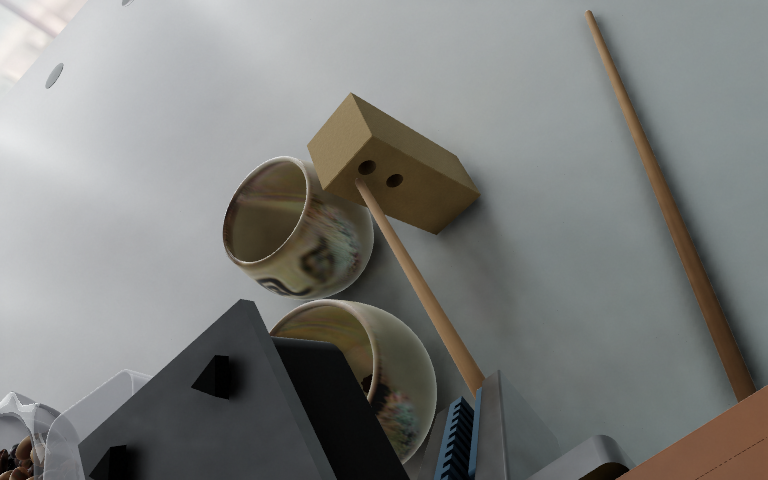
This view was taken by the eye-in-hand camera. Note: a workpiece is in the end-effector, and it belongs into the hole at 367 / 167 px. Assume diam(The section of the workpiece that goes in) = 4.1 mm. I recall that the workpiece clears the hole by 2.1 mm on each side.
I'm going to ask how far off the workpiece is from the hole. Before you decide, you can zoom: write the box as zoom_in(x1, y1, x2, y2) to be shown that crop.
zoom_in(330, 130, 430, 230)
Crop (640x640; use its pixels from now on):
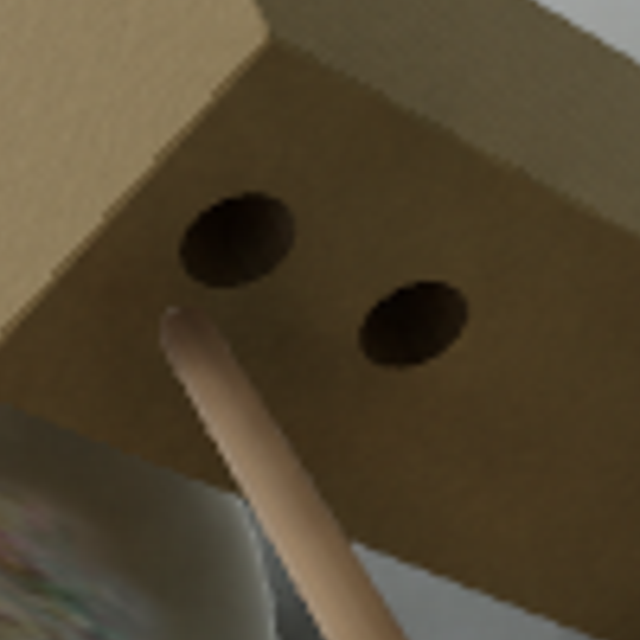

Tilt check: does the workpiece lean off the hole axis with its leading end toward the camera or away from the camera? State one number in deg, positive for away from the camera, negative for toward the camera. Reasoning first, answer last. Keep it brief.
If it were straight, the workpiece would be seen about 47° from end-on
It's seen about 41° from end-on
Its back end leans 47 - 41 = 6° toward the camera, so its leading end points away from the camera
Answer: 6

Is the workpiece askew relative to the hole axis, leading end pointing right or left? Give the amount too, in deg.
left, 5°

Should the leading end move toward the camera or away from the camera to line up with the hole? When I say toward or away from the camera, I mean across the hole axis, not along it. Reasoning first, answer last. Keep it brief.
Leading end at [178, 318], hole at [238, 241]
Gap along the axis ≈ 2.1 mm
Pushed straight in, it lands at [169, 297]
Its miss has a component of 22.4 px away from the camera
Scale that way ≈ 10.29 px/mm
Offset = 22.4 / 10.29 = 2.2 mm
Answer: toward

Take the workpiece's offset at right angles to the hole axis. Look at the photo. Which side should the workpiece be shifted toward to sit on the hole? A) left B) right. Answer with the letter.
B
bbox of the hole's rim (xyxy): [179, 193, 296, 288]
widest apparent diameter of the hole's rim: 122 px
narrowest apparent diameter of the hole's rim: 86 px
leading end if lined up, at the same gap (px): [247, 262]
